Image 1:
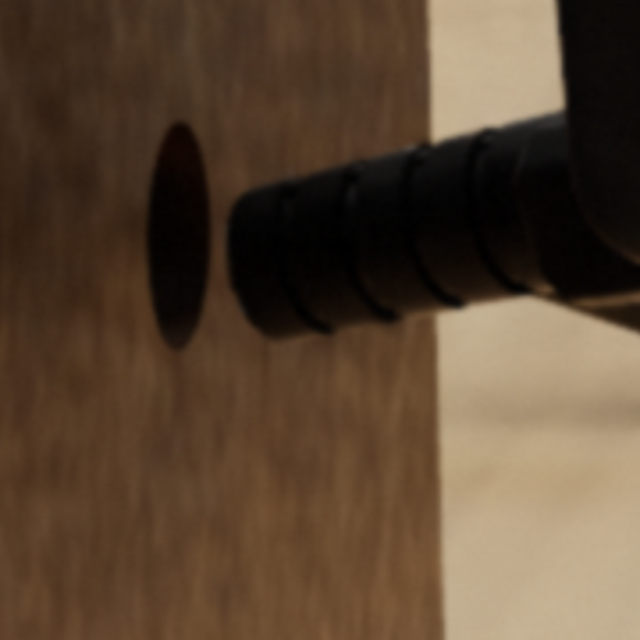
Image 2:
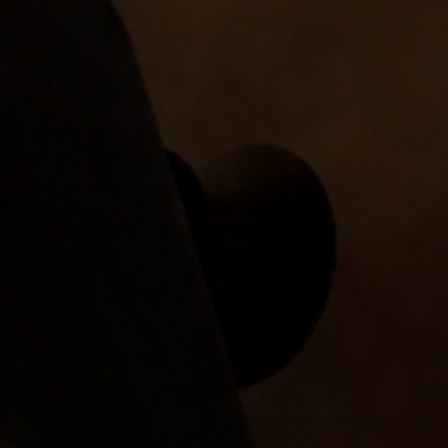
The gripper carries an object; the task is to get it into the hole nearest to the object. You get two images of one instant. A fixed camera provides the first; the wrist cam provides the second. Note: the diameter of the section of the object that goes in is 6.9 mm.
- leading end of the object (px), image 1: (260, 267)
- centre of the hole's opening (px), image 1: (179, 236)
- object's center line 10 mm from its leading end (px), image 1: (475, 218)
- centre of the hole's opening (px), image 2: (240, 264)
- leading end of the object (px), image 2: (141, 227)
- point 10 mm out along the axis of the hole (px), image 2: (36, 192)
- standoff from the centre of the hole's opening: 3 mm
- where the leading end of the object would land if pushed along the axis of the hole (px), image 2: (194, 246)
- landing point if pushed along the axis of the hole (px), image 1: (194, 266)
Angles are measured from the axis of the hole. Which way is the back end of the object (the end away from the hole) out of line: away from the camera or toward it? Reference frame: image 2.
Toward it
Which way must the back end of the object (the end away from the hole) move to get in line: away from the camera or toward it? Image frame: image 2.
Away from the camera
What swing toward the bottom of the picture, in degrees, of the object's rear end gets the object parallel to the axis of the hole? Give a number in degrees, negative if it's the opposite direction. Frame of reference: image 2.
-5
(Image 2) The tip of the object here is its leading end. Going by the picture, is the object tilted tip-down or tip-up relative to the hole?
tip-up
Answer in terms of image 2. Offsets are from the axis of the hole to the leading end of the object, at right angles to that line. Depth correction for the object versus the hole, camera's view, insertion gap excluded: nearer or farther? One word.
nearer
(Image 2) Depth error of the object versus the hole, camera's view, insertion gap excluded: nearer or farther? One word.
farther
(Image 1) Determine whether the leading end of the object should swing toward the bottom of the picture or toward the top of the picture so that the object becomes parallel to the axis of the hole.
up
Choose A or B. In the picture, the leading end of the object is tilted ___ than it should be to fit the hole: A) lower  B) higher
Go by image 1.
A
